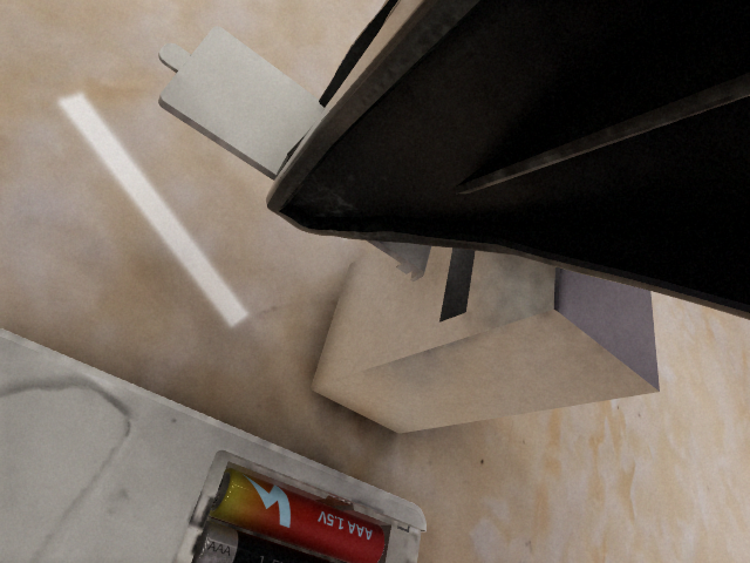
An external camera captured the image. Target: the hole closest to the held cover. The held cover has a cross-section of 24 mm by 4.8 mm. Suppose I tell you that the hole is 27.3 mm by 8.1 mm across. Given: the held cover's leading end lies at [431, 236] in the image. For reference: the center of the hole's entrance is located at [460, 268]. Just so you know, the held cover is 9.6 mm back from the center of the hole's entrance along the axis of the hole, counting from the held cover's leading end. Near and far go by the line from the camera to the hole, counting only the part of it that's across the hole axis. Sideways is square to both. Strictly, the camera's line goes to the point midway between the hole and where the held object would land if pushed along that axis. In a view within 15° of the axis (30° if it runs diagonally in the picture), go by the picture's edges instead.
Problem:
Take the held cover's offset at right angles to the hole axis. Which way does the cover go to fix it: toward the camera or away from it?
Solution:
Toward the camera, 2.6 mm.
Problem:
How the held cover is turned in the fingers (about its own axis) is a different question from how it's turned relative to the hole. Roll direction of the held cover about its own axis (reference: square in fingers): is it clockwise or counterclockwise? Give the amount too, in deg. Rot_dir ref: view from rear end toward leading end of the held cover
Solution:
Clockwise, 1°
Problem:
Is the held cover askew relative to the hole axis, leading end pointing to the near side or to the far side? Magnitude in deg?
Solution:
Near side, 5°
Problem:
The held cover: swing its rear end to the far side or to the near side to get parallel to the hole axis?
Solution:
Near side
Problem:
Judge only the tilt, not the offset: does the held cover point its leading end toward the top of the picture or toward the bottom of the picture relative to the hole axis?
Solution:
Up
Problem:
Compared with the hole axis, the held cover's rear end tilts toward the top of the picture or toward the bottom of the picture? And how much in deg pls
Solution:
Down, 2°
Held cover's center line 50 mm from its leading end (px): [237, 102]
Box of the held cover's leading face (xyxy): [414, 194, 448, 282]
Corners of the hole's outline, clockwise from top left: [455, 230], [480, 217], [466, 312], [439, 322]
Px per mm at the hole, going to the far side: 2.3
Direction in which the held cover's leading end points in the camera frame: [0.80, 0.49, 0.35]
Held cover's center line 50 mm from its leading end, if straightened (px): [243, 93]
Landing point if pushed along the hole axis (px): [460, 258]
